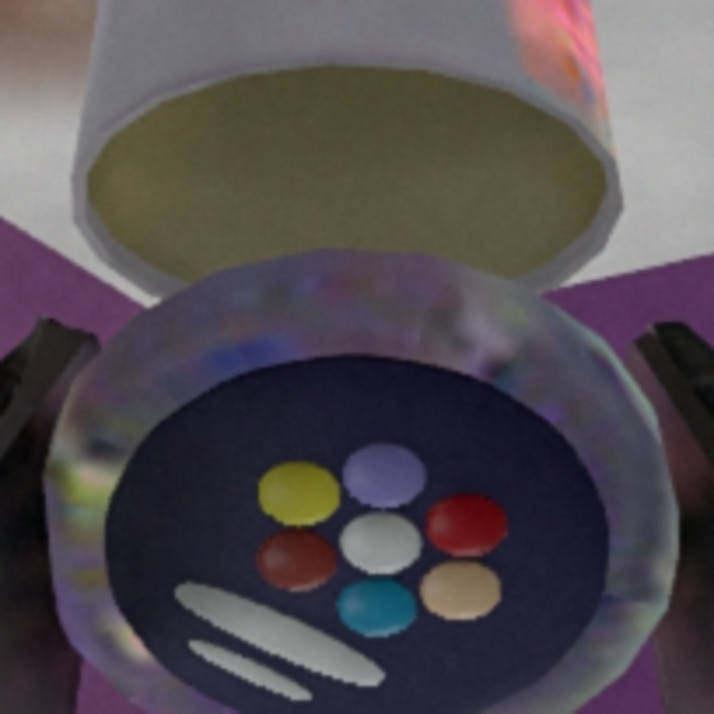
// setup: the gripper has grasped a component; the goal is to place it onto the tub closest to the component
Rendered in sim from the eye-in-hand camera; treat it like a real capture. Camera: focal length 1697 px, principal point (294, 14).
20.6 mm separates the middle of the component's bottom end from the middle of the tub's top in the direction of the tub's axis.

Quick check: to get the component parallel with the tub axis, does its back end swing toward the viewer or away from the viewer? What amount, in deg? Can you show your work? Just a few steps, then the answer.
If it were straight, the component would be seen about 70° from end-on
It's seen about 44° from end-on
Its back end leans 70 - 44 = 26° toward the viewer, so its leading end points away from the viewer
Answer: 26 deg away
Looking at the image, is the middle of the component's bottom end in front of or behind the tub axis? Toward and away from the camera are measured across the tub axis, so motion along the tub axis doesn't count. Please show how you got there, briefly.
Leading end at (355, 505), tub at (345, 214)
Gap along the axis ≈ 20.6 mm
Pushed straight on, it lands at (353, 265)
Its miss has a component of 50.4 px away from the viewer
Scale that way ≈ 5.92 px/mm
Offset = 50.4 / 5.92 = 8.5 mm
Answer: Behind
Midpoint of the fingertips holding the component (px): (352, 314)
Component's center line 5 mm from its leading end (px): (355, 553)
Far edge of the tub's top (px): (346, 296)
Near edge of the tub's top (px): (344, 118)
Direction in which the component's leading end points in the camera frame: [0.03, -0.46, 0.89]
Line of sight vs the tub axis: 60 deg
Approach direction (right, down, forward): [0.01, -0.81, 0.59]
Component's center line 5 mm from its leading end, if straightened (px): (355, 570)
